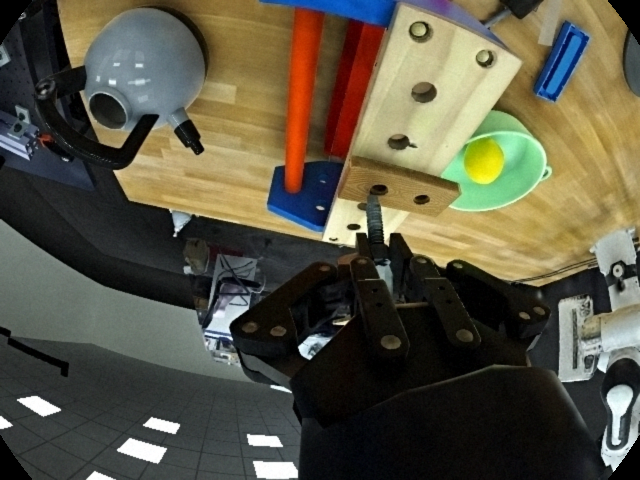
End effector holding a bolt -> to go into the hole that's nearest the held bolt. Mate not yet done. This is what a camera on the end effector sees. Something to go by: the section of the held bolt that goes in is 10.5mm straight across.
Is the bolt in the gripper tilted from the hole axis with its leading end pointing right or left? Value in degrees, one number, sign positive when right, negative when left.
-3

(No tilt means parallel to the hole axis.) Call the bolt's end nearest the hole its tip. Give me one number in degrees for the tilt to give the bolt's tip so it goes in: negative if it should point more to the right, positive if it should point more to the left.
-3°

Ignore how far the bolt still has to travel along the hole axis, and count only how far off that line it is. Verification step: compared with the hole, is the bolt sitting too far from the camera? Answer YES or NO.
YES

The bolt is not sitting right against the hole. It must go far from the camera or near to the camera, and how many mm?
Near to the camera, by 6 mm.
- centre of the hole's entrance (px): (379, 190)
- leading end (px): (372, 197)
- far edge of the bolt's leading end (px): (372, 200)
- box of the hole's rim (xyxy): [370, 185, 388, 195]
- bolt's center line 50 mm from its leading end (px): (377, 260)
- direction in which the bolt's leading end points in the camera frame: [0.02, -0.90, 0.44]
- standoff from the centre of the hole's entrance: 2 mm
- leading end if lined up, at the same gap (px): (379, 192)
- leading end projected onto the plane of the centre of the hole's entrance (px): (372, 195)
